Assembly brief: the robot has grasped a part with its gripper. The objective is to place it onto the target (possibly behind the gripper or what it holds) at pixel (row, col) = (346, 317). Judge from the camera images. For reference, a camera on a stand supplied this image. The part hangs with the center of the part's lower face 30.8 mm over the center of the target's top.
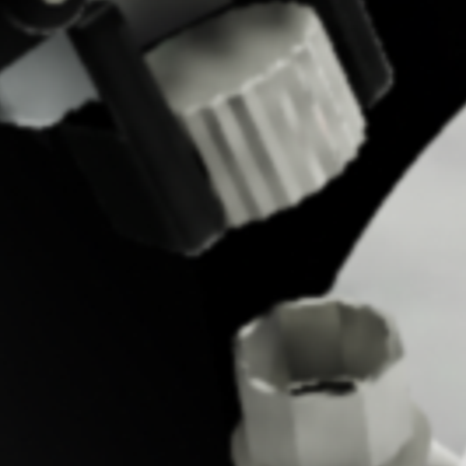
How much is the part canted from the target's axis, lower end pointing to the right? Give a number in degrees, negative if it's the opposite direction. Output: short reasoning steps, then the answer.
Lower end at (259, 164)
10 mm back along its center line: (233, 108)
If it were straight, that would be at (250, 105)
The difference has a component of 17.5 px to the left
At about 6.93 px/mm, that's 17.5 / 6.93 = 2.5 mm
Its upper end leans asin(2.5 / 10) = 14° that way, so its lower end points to the right
So: 14
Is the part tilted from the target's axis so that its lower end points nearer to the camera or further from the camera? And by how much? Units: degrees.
3 degrees nearer
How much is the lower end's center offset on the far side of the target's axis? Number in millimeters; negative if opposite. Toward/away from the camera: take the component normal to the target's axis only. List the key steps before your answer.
Lower end at (259, 164), target at (317, 346)
Gap along the axis ≈ 30.8 mm
Pushed straight on, it lands at (284, 331)
Its miss has a component of 18.3 px further from the camera
Scale that way ≈ 3.81 px/mm
Offset = 18.3 / 3.81 = 4.8 mm
So: 4.8
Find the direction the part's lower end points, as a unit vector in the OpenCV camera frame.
[0.43, 0.82, 0.39]
